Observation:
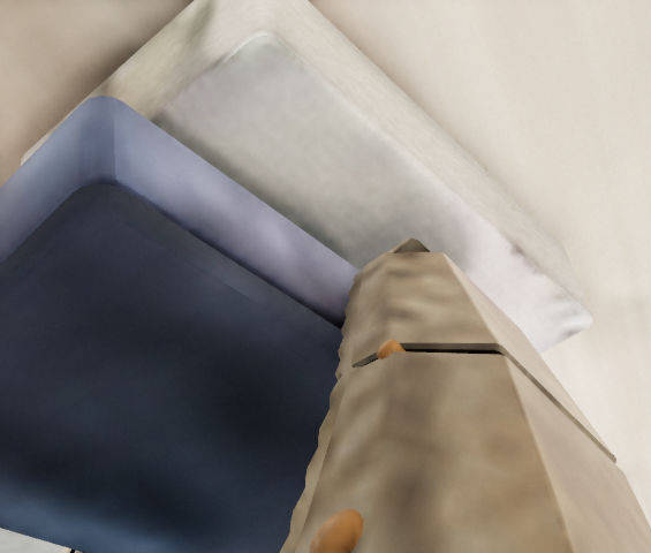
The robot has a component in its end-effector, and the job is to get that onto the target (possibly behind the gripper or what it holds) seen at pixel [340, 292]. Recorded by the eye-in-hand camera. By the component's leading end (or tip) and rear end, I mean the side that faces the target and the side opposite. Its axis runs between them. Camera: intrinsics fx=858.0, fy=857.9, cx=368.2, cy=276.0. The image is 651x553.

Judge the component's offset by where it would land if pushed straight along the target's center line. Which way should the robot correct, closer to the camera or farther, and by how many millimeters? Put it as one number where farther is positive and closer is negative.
-9.1 mm
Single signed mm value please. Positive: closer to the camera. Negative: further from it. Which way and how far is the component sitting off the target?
-9.1
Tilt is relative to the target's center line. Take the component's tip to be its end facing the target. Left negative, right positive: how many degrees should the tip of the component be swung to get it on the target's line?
4°
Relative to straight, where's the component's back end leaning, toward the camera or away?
It's leaning toward the camera.
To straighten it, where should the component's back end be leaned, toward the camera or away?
It should be leaned away from the camera.
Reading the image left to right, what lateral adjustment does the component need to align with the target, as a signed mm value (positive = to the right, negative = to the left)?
+15.1 mm
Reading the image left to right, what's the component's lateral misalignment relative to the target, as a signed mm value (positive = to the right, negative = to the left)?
-15.1 mm
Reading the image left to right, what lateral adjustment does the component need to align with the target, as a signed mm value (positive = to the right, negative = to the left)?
+15.1 mm
